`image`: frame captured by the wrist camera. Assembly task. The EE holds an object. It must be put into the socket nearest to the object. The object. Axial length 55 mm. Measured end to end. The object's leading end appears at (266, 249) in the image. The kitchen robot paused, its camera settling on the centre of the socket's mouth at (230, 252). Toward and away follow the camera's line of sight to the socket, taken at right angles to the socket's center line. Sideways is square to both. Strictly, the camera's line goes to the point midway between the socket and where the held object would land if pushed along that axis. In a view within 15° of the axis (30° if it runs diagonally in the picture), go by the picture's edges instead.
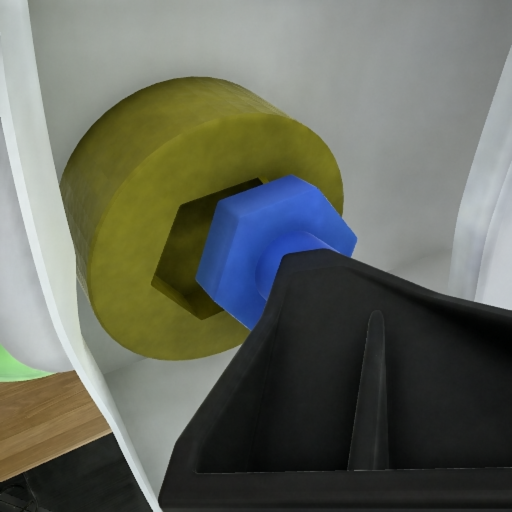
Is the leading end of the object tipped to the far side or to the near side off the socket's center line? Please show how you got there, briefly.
Leading end at (266, 249)
10 mm back along its center line: (282, 261)
If it were straight, that would be at (283, 266)
The difference has a component of 3.9 px to the near side
At about 2.18 px/mm, that's 3.9 / 2.18 = 1.8 mm
Its back end leans asin(1.8 / 10) = 10° that way, so its leading end points to the far side
Answer: Far side
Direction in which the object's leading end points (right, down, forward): [-0.46, -0.39, 0.80]
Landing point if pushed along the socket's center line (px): (253, 236)
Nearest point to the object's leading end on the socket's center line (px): (243, 266)
